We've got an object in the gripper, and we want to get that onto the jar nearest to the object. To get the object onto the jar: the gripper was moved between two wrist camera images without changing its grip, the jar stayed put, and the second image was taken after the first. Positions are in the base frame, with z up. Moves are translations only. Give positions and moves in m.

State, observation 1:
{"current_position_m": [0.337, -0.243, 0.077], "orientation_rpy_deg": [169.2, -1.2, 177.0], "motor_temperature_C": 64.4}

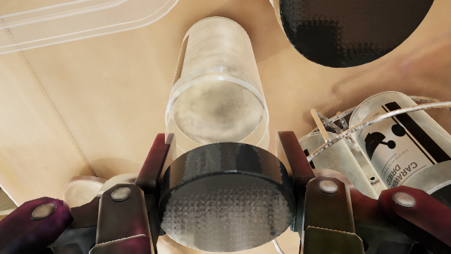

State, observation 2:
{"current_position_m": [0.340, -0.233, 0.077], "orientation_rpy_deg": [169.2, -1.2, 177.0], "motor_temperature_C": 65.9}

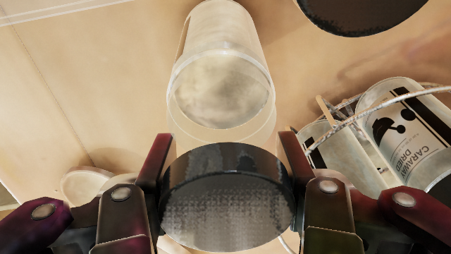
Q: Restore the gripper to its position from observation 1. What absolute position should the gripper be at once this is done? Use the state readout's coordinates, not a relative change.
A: [0.337, -0.243, 0.077]
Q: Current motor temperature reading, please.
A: 65.9 C
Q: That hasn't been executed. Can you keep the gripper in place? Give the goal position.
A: [0.340, -0.233, 0.077]
